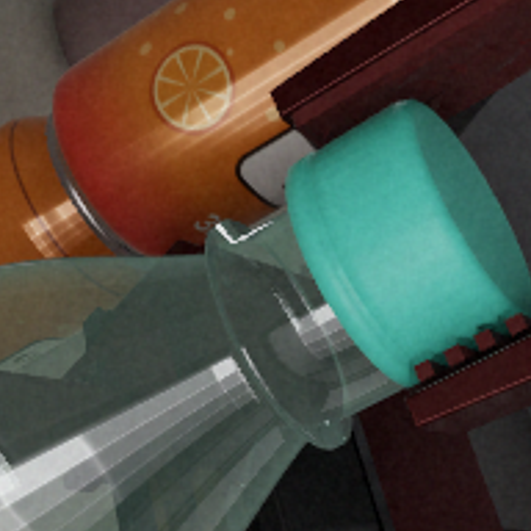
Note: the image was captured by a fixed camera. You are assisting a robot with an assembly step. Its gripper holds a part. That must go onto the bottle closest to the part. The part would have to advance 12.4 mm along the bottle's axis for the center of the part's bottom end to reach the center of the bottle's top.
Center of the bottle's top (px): (289, 330)
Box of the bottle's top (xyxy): [215, 218, 354, 444]
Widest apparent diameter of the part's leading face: 257 px
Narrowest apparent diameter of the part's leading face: 81 px
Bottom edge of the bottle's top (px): (349, 440)
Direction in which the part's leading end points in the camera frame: [-0.82, 0.43, 0.38]
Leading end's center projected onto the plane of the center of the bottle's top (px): (283, 318)

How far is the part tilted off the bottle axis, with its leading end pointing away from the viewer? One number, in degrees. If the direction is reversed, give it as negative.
5

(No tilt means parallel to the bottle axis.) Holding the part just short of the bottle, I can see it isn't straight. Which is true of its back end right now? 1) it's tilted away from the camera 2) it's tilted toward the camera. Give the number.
2
